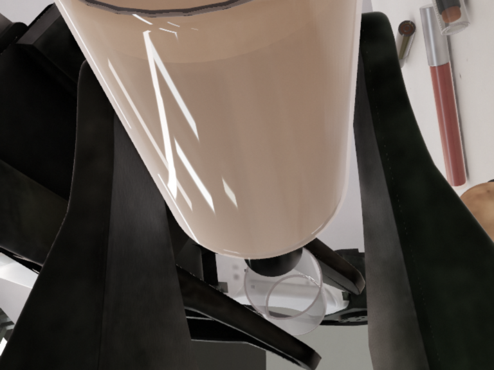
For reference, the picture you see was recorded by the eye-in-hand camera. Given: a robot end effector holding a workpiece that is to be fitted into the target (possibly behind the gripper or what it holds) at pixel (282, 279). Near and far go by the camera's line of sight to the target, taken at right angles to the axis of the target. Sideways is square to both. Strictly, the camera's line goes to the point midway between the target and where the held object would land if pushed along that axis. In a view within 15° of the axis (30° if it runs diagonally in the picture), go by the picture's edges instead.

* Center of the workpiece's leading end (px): (272, 250)
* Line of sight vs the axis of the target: 20°
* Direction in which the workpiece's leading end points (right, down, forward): [0.13, 0.50, 0.86]
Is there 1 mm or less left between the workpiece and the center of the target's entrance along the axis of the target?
No
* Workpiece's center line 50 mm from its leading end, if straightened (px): (223, 154)
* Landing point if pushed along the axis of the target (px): (280, 264)
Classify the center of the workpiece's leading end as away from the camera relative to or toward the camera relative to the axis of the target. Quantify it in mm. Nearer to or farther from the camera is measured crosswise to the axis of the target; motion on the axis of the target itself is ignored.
Away, 4 mm
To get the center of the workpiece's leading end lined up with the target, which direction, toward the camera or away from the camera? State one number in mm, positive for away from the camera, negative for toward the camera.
-4
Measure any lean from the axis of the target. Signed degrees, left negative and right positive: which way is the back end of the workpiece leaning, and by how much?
+6°
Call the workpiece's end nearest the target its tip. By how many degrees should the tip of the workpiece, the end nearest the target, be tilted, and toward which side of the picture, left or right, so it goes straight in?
6° to the right
